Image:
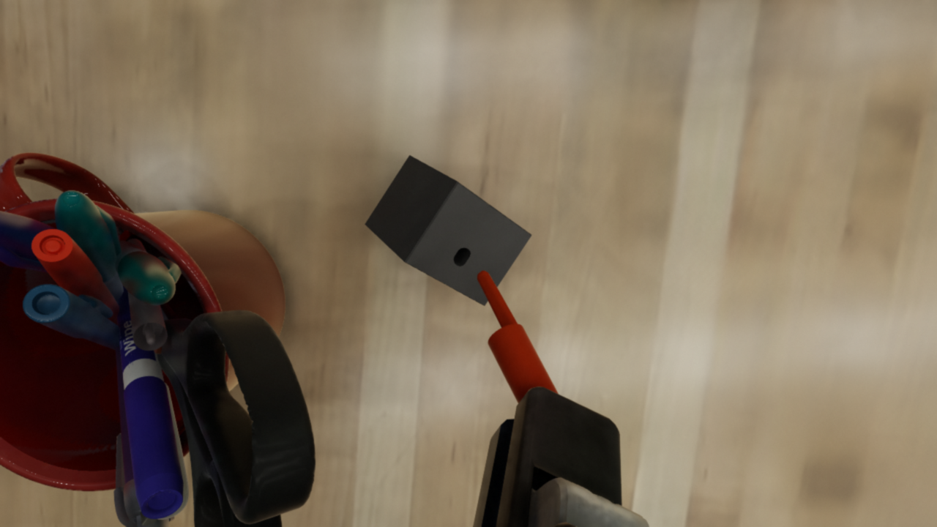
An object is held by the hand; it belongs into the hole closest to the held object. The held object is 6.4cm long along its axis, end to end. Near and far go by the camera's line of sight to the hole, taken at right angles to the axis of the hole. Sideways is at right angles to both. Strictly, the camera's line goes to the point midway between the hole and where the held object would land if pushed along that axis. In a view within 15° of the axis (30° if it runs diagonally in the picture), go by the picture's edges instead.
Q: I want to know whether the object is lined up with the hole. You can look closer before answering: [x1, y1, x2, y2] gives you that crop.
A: [390, 210, 560, 380]
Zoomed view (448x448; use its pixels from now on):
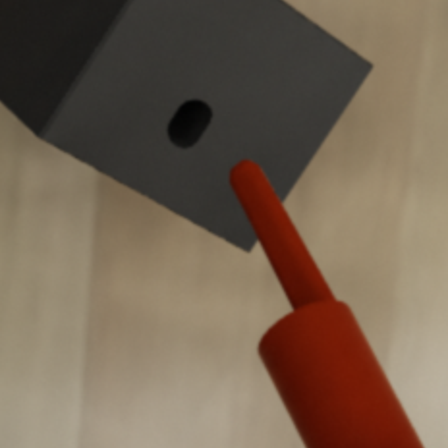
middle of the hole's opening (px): [189, 123]
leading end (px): [240, 166]
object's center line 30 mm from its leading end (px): [366, 404]
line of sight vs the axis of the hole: 36°
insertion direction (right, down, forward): [-0.48, -0.37, 0.80]
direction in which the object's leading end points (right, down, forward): [-0.38, -0.72, 0.58]
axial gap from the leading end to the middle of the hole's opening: 22.0 mm
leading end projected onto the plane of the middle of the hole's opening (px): [145, 93]
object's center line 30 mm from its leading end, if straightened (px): [408, 296]

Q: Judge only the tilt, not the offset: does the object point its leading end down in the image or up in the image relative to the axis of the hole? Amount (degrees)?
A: up, 20°

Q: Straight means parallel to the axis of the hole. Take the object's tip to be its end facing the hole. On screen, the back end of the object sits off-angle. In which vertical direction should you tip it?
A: Up

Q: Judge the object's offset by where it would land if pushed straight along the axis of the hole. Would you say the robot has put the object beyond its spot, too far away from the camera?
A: No

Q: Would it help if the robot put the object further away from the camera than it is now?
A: Yes

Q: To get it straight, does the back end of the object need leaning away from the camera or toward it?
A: Toward the camera

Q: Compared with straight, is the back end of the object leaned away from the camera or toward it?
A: Away from the camera
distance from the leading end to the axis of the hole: 7.6 mm
